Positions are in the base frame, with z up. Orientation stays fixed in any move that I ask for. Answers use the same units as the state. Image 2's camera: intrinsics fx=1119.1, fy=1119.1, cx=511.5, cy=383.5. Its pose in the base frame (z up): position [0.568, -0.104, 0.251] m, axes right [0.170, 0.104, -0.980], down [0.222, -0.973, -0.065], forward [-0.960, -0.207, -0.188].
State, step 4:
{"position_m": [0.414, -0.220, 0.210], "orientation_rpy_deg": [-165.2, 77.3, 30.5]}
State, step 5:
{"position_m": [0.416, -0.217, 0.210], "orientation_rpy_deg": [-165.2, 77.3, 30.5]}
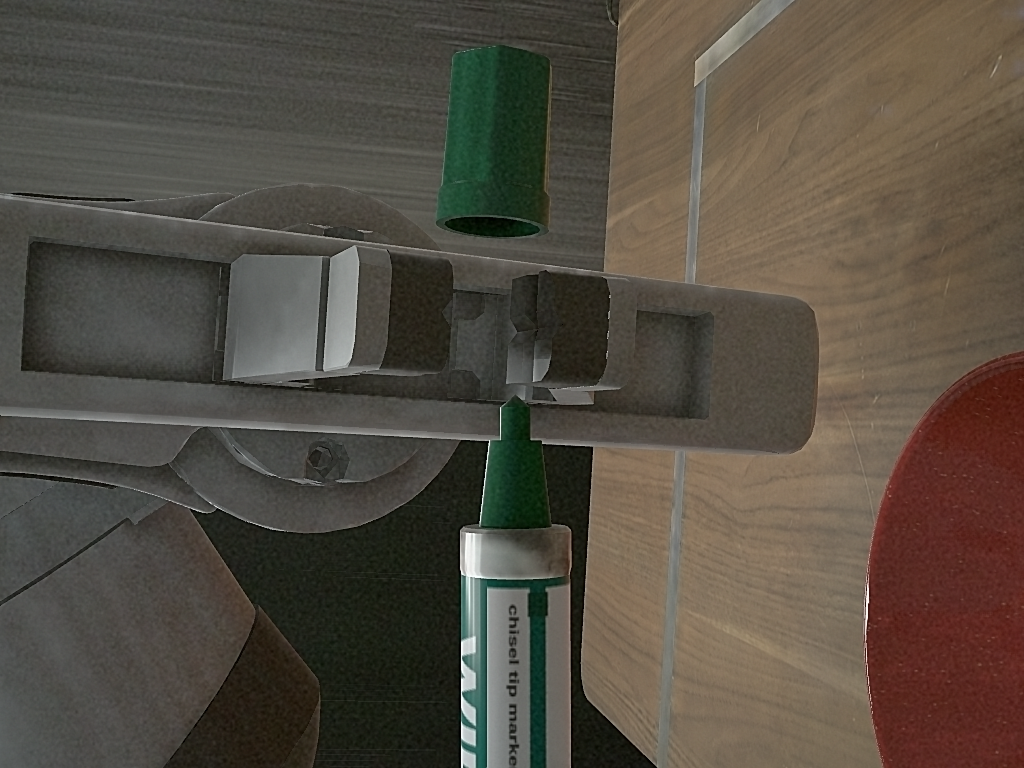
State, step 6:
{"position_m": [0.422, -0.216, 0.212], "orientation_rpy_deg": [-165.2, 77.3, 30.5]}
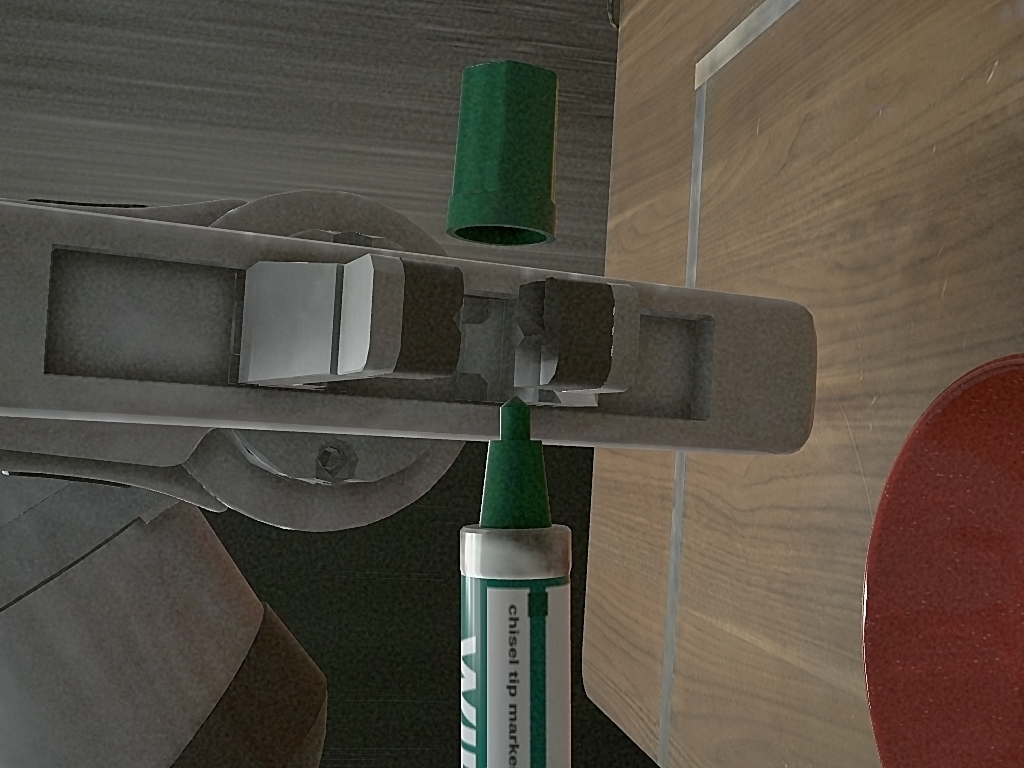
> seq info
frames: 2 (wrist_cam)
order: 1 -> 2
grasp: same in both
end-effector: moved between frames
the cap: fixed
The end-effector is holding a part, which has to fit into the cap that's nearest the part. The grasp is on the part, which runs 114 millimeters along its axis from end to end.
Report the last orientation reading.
[-165.2, 77.3, 30.5]
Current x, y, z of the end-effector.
[0.422, -0.216, 0.212]
